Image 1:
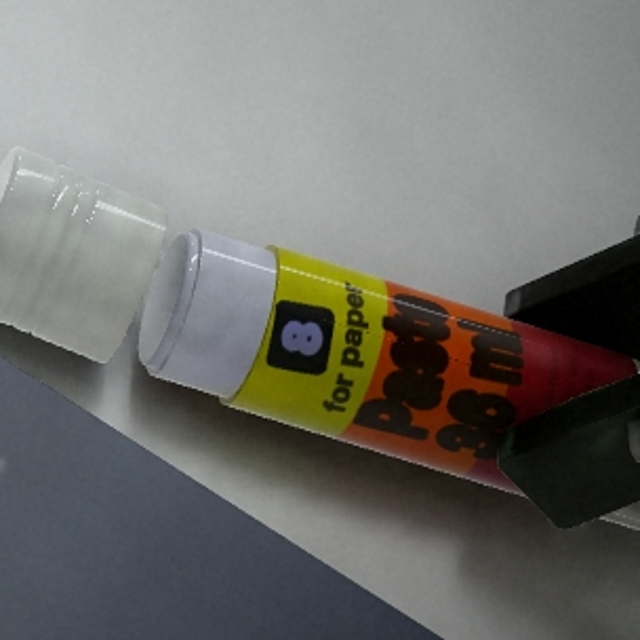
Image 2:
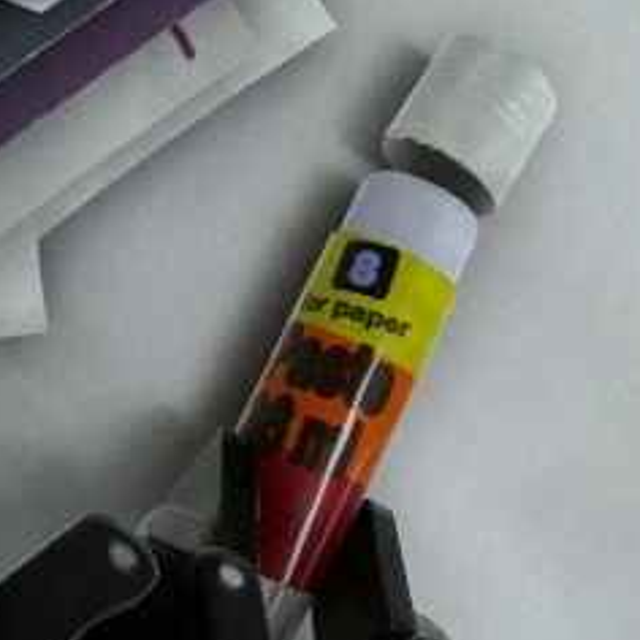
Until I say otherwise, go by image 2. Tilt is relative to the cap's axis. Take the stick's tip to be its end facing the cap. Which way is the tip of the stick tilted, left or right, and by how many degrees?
Left, 7 degrees

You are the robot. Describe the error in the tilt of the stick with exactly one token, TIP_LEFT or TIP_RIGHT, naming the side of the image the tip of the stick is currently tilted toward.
TIP_LEFT

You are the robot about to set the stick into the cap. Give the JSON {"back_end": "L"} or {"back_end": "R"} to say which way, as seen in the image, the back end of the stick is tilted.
{"back_end": "R"}
